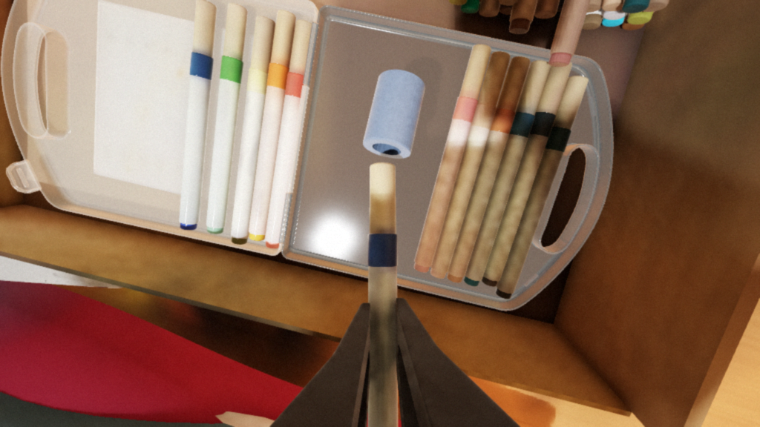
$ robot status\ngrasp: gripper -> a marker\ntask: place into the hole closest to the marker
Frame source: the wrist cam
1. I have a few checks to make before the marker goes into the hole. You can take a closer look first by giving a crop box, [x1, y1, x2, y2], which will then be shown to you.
[280, 110, 430, 260]
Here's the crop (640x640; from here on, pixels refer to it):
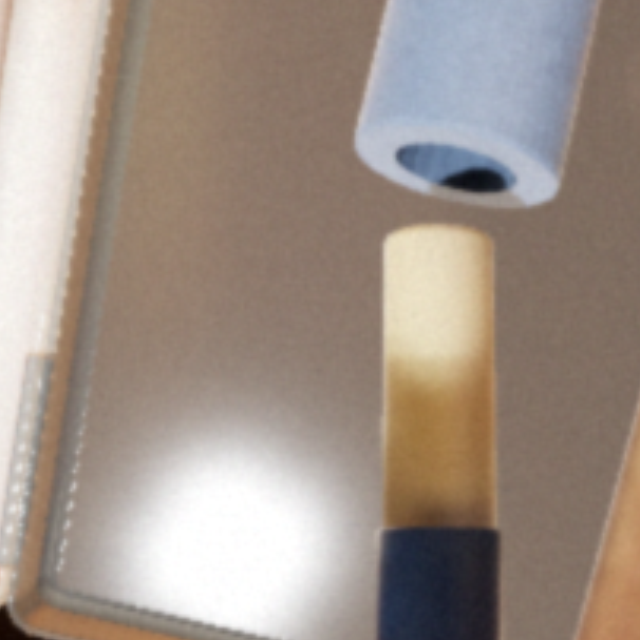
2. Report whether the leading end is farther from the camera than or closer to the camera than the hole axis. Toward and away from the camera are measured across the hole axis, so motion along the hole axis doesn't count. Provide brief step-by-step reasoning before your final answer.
Leading end at x=438, y=235, hole at x=456, y=168
Gap along the axis ≈ 7.3 mm
Pushed straight in, it lands at x=456, y=158
Its miss has a component of 10.1 px closer to the camera
Scale that way ≈ 3.72 px/mm
Offset = 10.1 / 3.72 = 2.7 mm
Answer: Closer
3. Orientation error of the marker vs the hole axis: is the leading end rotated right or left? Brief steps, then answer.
Leading end at x=438, y=235
30 mm back along its center line: x=439, y=571
If it were straight, that would be at x=362, y=563
The difference has a component of 76.3 px right
At about 11.54 px/mm, that's 76.3 / 11.54 = 6.6 mm
Its back end leans asin(6.6 / 30) = 13° that way, so its leading end points left
Answer: Left
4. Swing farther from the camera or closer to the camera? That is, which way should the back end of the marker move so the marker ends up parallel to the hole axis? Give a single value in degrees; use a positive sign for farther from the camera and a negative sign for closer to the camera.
-1
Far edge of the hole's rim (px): x=451, y=188
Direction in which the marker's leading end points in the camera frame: [0.00, -1.00, 0.10]
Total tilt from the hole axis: 13 deg
